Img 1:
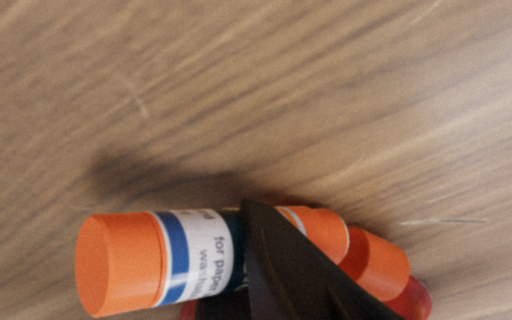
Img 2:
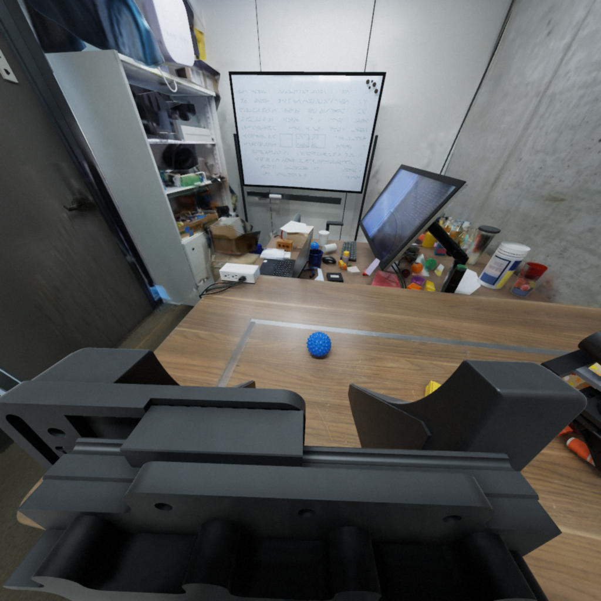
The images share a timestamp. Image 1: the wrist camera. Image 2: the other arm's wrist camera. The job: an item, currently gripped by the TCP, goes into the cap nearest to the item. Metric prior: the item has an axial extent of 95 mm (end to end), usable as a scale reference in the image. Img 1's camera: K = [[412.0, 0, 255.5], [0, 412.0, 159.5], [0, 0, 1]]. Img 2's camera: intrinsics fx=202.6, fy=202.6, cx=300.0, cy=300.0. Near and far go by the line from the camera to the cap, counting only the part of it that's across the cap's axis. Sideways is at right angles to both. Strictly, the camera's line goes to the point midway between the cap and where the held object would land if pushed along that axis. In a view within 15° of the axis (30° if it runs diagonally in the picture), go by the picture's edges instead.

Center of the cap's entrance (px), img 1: (345, 256)
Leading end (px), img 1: (329, 237)
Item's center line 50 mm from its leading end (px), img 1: (231, 248)
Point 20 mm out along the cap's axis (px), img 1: (310, 241)
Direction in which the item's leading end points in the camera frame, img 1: [0.75, 0.05, 0.66]
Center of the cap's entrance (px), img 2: (565, 433)
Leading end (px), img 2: (570, 441)
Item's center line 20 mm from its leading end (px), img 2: (586, 451)
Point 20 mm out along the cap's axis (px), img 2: (577, 445)
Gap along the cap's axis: 12 mm
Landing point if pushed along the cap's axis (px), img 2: (562, 434)
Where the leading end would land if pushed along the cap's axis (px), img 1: (350, 246)
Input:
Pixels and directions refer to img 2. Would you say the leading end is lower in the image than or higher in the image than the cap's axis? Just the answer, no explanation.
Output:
Lower
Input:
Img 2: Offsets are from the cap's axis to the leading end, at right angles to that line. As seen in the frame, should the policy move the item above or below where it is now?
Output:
Above
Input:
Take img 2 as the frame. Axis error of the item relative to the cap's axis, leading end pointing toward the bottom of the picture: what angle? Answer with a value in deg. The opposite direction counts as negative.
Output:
19
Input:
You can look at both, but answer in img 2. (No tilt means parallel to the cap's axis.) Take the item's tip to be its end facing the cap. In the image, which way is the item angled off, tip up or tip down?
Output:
Tip down
